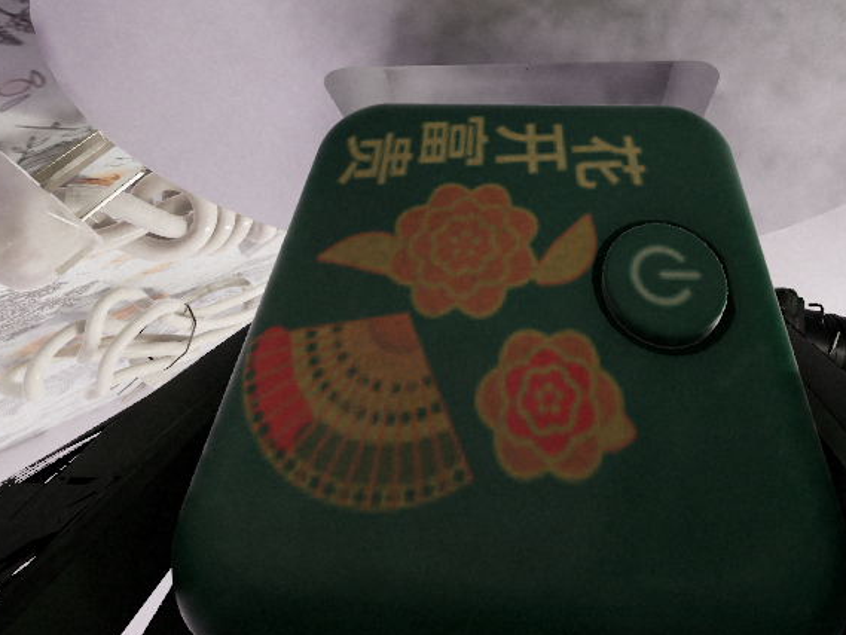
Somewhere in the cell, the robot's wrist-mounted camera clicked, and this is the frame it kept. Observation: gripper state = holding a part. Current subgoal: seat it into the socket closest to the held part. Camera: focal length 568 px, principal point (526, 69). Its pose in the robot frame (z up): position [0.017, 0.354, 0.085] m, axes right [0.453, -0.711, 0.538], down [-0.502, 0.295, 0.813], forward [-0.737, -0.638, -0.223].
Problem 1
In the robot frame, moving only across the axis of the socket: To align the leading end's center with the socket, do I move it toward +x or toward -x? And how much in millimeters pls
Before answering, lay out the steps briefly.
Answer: Move to the right ≈ -0.4 mm, along [0.45, -0.71, 0.54]
Move further from the camera ≈ -1.2 mm, along [-0.89, -0.36, 0.28]
x: -0.4 × 0.45 + -1.2 × -0.89 = 0.9 mm
So: +x, 0.9 mm
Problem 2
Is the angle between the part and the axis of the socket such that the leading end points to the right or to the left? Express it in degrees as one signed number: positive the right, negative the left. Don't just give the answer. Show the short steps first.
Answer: Leading end at (528, 203)
50 mm back along its center line: (516, 577)
If it were straight, that would be at (527, 575)
The difference has a component of 10.3 px to the left
At about 8.25 px/mm, that's 10.3 / 8.25 = 1.2 mm
Its tail end leans asin(1.2 / 50) = 1° that way, so its leading end points to the right
So: 1
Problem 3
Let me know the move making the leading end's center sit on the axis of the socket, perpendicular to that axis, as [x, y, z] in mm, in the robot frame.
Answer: [0.9, 0.7, -0.5]
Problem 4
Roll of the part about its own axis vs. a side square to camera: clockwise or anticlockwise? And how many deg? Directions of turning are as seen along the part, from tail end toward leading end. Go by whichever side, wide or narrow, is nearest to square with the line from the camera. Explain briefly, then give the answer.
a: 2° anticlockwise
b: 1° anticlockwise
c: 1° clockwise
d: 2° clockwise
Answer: Across its leading end, its midline runs from (392, 201) to (666, 205)
Square to the camera, that would run from (391, 198) to (665, 208)
So it's rolled about 2° anticlockwise
So: a
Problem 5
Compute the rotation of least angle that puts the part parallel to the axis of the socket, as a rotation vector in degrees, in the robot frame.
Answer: [7, -9, 7]
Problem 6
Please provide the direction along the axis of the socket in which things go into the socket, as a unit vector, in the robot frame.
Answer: [0.00, -0.61, -0.79]
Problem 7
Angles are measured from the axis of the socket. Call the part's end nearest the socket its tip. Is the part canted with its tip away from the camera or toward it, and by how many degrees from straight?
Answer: Tip away from the camera, 13°
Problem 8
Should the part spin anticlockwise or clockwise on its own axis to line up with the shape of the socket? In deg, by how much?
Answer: anticlockwise, 1°
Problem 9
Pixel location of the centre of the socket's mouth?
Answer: (526, 155)
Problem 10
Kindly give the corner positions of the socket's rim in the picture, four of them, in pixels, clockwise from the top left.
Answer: (312, 68), (728, 59), (662, 211), (403, 214)
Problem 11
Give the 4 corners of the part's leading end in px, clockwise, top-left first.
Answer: (359, 95), (694, 97), (647, 279), (415, 275)
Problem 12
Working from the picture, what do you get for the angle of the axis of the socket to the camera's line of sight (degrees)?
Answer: 64°
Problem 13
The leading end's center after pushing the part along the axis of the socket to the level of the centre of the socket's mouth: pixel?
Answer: (528, 158)
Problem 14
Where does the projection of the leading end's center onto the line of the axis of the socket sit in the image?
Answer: (526, 200)
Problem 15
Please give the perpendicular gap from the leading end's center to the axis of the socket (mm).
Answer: 1.3 mm
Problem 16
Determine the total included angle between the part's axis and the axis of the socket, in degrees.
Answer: 13°
